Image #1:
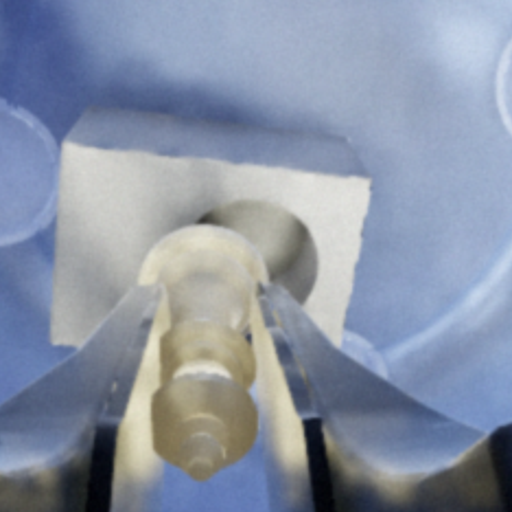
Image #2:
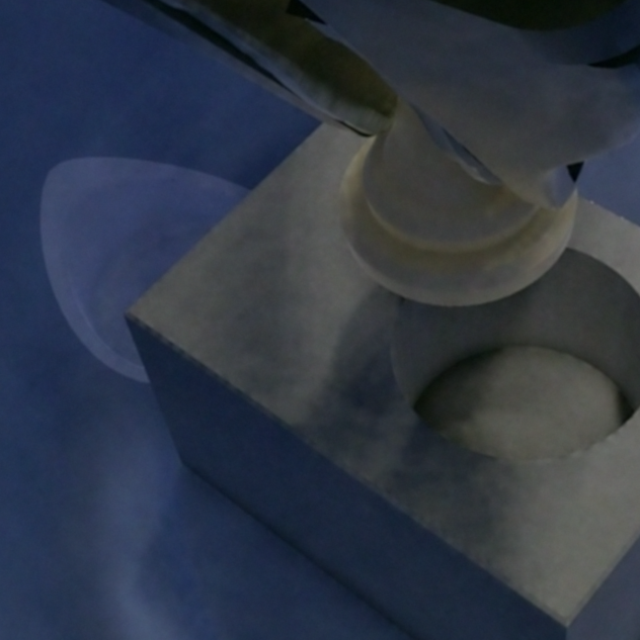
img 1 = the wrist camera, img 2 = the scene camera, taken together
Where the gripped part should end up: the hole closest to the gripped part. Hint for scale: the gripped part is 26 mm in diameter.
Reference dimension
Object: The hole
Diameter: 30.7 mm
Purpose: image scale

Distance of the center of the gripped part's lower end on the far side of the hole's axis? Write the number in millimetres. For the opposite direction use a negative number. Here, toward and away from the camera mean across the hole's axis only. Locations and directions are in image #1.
-3.1

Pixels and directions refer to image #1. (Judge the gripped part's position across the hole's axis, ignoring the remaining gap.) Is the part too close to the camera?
Yes.

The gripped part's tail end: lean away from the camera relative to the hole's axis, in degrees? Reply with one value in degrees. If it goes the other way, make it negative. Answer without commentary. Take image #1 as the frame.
1

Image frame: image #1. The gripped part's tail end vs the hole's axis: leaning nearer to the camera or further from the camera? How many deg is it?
further, 1°
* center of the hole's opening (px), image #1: (248, 266)
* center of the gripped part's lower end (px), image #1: (203, 284)
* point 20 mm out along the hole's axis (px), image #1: (252, 305)
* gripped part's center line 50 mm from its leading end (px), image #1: (201, 426)
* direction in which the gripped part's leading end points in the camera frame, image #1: [0.01, -0.29, 0.96]
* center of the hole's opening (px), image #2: (522, 344)
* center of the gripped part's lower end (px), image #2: (457, 212)
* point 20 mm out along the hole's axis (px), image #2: (522, 239)
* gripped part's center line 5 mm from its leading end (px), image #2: (455, 184)
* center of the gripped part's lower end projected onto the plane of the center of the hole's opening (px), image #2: (461, 295)
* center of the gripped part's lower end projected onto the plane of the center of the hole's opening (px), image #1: (204, 254)

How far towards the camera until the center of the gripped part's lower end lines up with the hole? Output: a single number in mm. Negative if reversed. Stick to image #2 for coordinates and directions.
7.2

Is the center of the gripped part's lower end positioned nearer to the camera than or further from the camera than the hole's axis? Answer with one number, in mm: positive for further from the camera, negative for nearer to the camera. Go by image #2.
7.2
